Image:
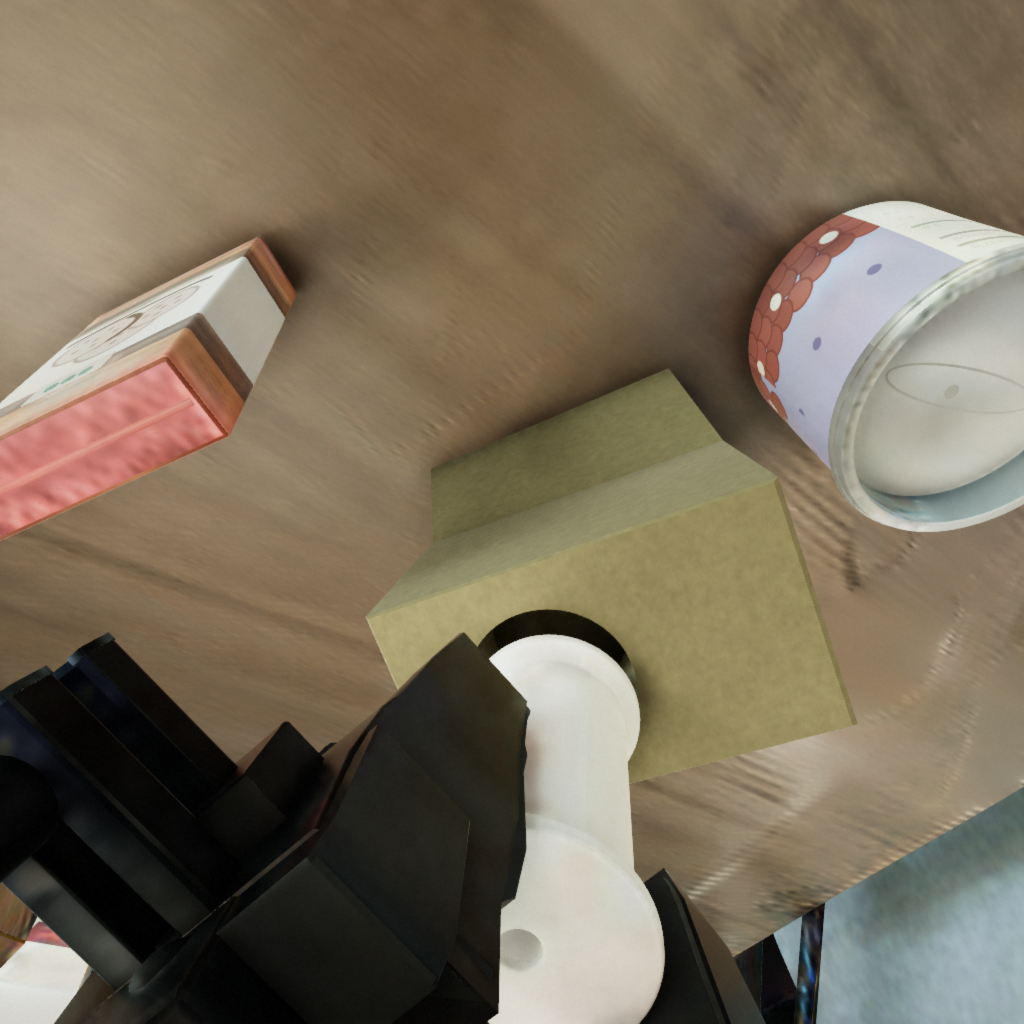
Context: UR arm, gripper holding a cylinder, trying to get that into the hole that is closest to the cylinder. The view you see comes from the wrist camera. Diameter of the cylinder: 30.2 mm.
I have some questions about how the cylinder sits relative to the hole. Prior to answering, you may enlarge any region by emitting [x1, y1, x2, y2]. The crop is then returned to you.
[190, 464, 750, 1024]
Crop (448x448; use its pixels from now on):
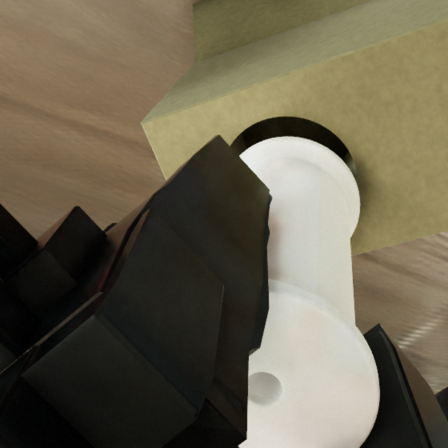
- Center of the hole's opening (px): [288, 180]
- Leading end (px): [290, 199]
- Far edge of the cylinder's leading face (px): [281, 258]
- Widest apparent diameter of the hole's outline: 137 px
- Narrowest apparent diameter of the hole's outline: 124 px
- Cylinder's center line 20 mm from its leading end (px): [282, 253]
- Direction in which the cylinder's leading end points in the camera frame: [0.13, -0.22, 0.97]
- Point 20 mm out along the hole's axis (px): [280, 230]
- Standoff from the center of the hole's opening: 3.2 mm
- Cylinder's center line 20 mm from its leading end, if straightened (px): [283, 253]

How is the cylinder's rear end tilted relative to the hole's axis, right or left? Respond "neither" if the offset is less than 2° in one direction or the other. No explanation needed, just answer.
neither

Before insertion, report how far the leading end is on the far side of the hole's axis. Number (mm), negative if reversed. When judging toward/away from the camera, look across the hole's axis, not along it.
2.8
